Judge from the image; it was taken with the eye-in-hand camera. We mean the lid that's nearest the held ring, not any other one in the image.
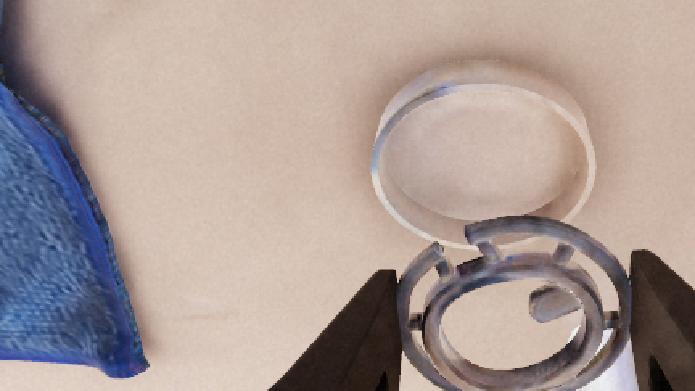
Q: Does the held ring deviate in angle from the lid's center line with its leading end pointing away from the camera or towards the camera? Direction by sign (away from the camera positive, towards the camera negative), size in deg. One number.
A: +8
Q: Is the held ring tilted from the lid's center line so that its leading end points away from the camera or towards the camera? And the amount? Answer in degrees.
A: Away, 8 degrees
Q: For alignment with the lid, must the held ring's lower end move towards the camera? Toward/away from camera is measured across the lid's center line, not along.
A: No
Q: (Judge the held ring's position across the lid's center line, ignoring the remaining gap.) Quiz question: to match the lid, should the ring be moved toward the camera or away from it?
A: Away from it
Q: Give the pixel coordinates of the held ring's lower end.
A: (508, 310)
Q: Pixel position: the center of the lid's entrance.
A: (482, 174)
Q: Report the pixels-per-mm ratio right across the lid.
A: 4.7
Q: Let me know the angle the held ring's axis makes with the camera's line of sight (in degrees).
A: 46 degrees
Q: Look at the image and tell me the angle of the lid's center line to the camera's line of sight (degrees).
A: 44 degrees
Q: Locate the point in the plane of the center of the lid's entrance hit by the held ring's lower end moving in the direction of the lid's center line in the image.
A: (501, 154)
